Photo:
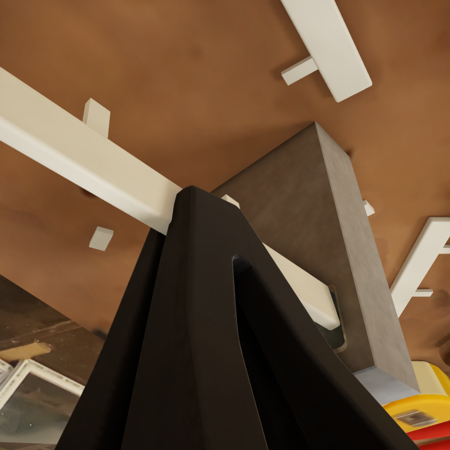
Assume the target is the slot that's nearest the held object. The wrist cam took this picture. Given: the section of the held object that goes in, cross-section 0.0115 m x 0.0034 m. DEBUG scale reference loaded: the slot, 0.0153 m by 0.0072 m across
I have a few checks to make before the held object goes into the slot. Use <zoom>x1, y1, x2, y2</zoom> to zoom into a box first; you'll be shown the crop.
<zoom>250, 240, 390, 380</zoom>
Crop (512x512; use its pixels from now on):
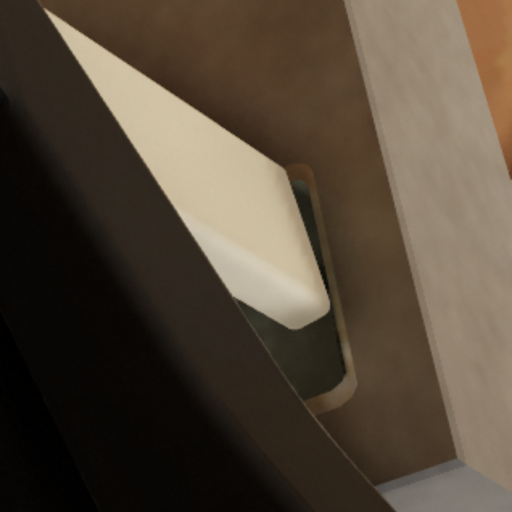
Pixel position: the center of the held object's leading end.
x=291, y=249
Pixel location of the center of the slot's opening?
x=279, y=293
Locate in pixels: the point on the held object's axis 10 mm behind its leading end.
x=201, y=193
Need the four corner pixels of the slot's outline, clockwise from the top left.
x=217, y=213, x=305, y=173, x=349, y=383, x=252, y=420
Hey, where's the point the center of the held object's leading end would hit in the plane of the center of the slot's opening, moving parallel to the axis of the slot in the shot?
x=299, y=254
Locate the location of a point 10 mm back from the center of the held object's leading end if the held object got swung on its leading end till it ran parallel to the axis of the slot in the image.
x=202, y=190
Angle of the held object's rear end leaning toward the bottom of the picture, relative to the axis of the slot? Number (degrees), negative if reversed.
1
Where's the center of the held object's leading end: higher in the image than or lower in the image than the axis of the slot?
Higher
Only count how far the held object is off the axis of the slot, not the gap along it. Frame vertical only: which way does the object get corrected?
Toward the bottom
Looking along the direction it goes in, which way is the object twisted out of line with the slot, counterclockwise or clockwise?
It's twisted 6° counterclockwise out of line.
